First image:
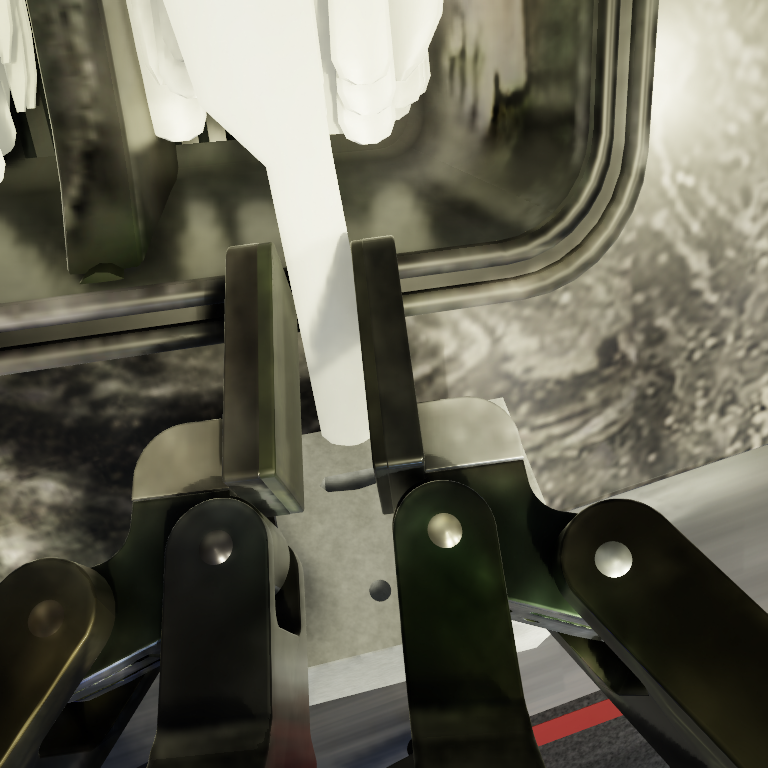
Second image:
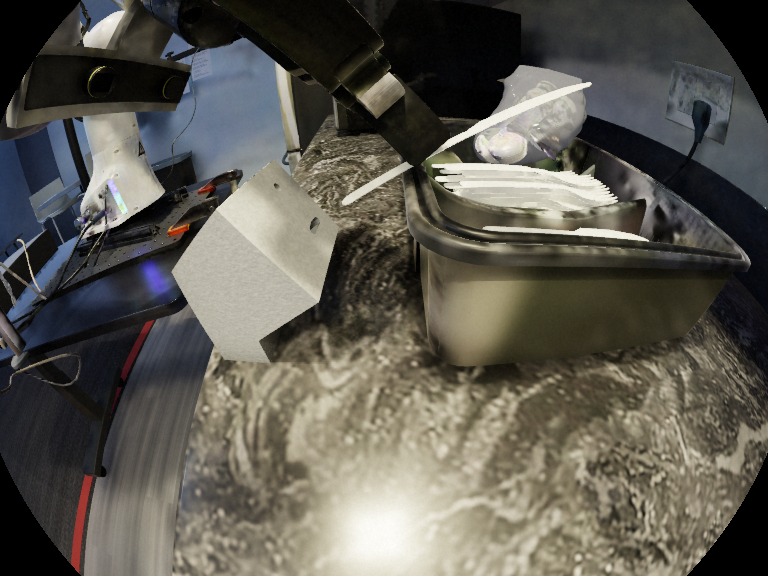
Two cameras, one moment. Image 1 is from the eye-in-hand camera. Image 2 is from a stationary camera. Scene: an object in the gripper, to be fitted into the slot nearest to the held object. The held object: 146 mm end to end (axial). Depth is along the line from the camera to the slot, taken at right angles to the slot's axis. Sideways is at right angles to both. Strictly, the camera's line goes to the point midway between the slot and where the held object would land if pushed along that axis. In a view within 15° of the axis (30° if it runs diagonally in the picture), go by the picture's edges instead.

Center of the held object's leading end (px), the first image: (356, 441)
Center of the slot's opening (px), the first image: (353, 480)
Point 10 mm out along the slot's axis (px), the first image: (354, 461)
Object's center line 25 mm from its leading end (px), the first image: (338, 367)
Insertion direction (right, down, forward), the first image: [-0.05, 0.56, 0.83]
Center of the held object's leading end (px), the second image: (342, 203)
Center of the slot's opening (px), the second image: (314, 224)
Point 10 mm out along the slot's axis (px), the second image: (329, 213)
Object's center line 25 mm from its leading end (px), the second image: (388, 175)
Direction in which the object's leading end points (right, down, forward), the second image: [-0.86, 0.46, 0.23]
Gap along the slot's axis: 19 mm
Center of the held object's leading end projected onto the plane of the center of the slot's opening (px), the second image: (314, 225)
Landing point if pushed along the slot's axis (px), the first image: (355, 480)
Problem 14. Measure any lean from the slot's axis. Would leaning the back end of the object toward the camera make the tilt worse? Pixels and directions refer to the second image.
No
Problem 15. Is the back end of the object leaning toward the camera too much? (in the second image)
No
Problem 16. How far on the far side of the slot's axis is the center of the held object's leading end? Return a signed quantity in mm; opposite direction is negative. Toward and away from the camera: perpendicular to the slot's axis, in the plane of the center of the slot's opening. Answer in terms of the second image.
0
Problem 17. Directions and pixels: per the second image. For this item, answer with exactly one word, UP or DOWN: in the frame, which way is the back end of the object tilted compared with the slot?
DOWN
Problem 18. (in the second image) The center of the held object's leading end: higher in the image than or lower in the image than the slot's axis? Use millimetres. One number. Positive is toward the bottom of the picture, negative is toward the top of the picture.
0
